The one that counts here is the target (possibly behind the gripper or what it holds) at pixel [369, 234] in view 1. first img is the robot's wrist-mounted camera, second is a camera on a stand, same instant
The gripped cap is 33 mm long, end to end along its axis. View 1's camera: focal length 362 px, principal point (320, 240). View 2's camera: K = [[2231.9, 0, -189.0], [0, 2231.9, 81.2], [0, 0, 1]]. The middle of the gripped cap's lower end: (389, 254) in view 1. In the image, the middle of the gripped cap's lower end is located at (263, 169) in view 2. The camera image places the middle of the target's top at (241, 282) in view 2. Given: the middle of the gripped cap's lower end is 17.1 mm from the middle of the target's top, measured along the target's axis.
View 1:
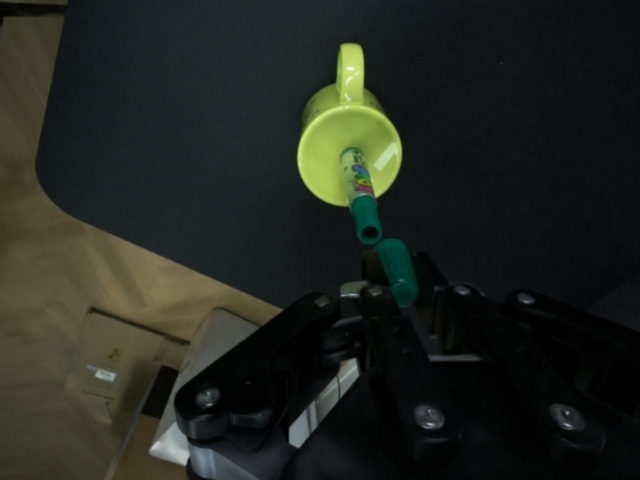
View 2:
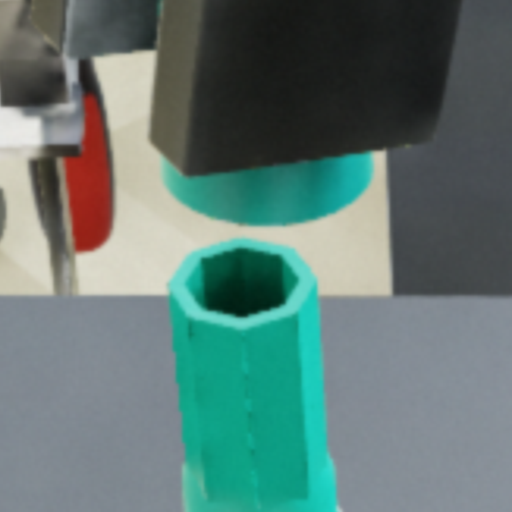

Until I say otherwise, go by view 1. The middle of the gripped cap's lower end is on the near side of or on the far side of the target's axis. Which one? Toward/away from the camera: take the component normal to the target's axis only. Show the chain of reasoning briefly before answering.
View 1: leading end at (389, 254), target at (369, 234)
View 2: leading end at (263, 169), target at (241, 282)
Let g be the gap along the axis, d the offset away from view 1's camera, and s the offset to the right in view 1
s ≈ 6.9 mm
In view 1 it looks 11.4 mm out along the axis: 0.53 g + 0.85 d - 0.03 s = 11.4
In view 2 it looks 9.0 mm out along the axis: 0.78 g - 0.42 d - 0.46 s = 9.0
Solving: g = 17.2 mm, d = 2.9 mm
Answer: Far side
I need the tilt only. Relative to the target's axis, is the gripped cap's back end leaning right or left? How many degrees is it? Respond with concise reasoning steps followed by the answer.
Leading end at (389, 254)
30 mm back along its center line: (400, 291)
If it were straight, that would be at (401, 295)
The difference has a component of 0.3 px left
At about 2.47 px/mm, that's 0.3 / 2.47 = 0.1 mm
Its back end leans asin(0.1 / 30) = 0° that way
Answer: 0°
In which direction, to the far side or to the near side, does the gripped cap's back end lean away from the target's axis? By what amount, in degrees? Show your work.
Leading end at (389, 254)
30 mm back along its center line: (400, 291)
If it were straight, that would be at (401, 295)
The difference has a component of 4.0 px to the near side
At about 1.83 px/mm, that's 4.0 / 1.83 = 2.2 mm
Its back end leans asin(2.2 / 30) = 4° that way, so its leading end points to the far side
Answer: 4° to the near side
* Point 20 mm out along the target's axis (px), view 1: (375, 256)
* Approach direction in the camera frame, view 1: [0.00, -0.53, 0.85]
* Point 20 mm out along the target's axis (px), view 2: (226, 95)
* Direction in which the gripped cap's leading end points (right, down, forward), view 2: [0.11, 0.86, 0.49]
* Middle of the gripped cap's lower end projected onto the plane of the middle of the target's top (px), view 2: (275, 331)
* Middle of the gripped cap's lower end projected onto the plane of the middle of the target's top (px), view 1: (384, 235)
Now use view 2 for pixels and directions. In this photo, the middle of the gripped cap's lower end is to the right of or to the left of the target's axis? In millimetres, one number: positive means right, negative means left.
2.6
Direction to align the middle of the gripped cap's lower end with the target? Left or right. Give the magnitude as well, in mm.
2.6 mm left
